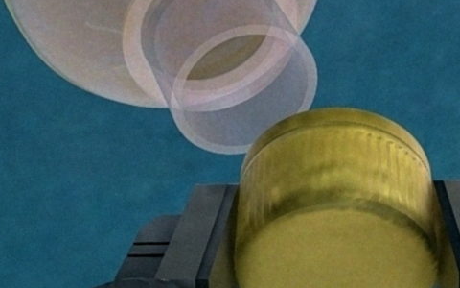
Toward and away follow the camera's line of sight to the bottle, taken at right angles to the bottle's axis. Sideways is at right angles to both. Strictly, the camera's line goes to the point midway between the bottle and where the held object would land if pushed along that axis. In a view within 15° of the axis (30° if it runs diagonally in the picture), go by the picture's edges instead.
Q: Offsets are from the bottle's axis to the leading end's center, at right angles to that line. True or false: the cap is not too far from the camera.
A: False

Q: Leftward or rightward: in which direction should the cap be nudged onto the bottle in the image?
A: Leftward

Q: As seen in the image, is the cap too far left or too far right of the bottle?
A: Too far right

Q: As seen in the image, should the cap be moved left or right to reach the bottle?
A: Left

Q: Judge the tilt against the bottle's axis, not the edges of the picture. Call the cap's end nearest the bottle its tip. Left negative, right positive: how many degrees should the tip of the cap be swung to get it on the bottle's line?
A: -19.4°
